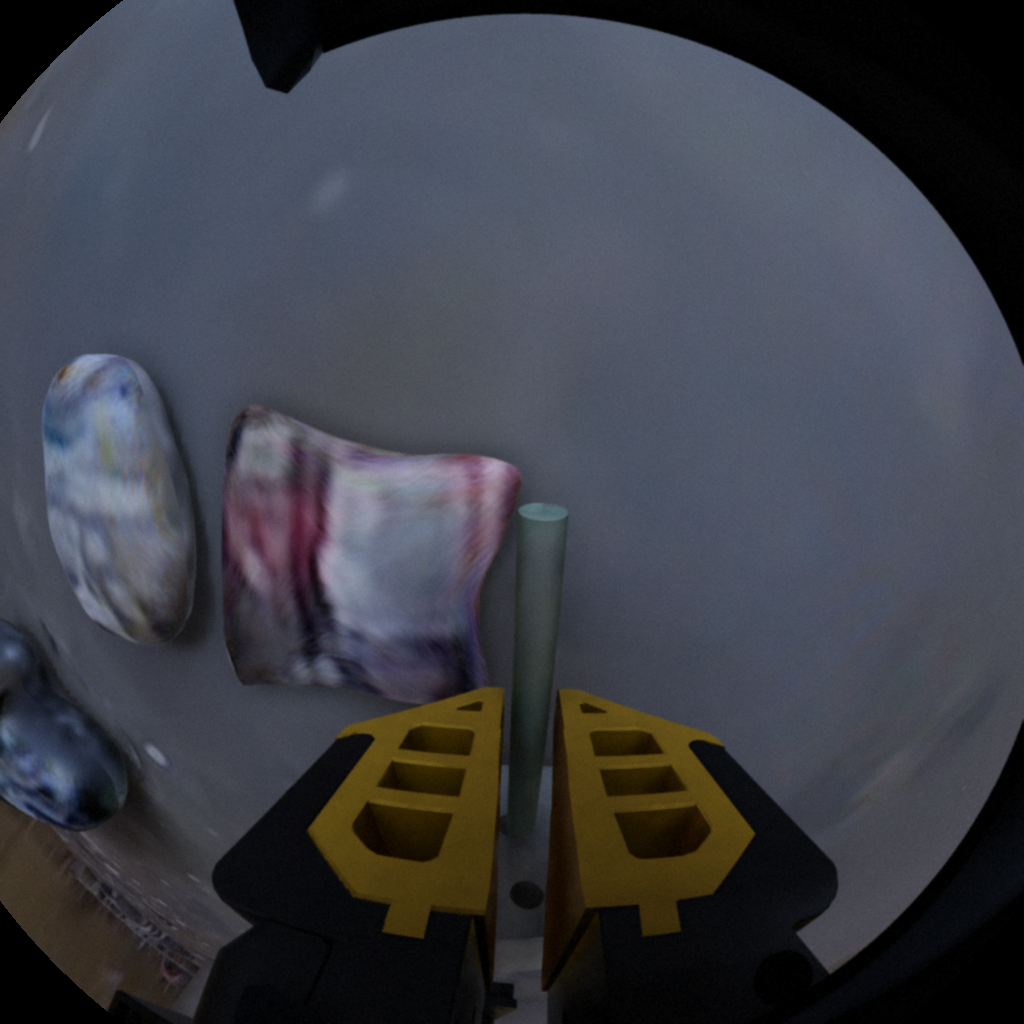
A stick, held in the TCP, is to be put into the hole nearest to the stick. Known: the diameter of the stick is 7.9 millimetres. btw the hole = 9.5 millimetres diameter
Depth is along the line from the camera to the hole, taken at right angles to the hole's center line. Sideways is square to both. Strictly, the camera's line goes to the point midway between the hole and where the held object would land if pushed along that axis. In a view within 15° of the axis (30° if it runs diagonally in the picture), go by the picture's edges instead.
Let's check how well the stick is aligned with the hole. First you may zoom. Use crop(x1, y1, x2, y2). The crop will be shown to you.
crop(460, 770, 620, 930)
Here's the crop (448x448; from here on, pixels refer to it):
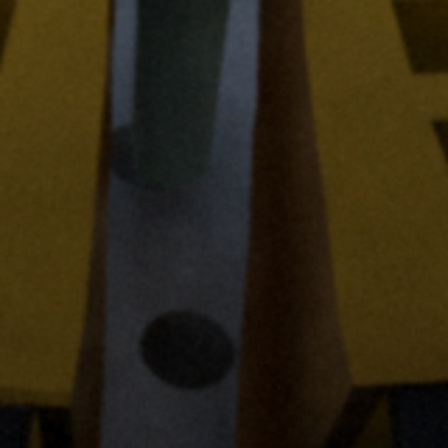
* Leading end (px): [170, 156]
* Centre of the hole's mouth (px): [146, 156]
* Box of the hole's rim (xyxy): [103, 123, 188, 190]
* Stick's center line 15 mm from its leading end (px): [176, 85]
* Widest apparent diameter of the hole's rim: 86 px
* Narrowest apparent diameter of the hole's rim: 65 px
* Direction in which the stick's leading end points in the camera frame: [-0.03, 0.93, 0.36]
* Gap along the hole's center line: 9.6 mm
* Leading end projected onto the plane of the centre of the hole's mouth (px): [146, 199]
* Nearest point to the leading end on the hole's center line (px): [169, 111]
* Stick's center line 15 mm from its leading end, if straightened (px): [212, 77]
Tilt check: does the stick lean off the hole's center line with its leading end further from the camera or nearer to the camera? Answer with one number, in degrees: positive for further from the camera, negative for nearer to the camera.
+10
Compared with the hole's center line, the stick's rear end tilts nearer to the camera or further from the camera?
Nearer
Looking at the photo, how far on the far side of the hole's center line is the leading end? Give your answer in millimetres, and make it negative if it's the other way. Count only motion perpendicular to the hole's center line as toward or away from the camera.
-5.6
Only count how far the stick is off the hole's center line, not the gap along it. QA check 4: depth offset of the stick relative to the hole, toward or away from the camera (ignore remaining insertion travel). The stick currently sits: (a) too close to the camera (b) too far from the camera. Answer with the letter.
a
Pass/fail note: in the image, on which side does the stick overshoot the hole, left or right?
Right
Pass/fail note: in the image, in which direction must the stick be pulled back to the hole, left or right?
Left
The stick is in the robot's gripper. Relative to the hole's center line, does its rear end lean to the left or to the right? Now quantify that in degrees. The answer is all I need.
10° left
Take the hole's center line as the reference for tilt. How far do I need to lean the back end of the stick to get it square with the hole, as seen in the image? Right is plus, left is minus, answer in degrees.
10°
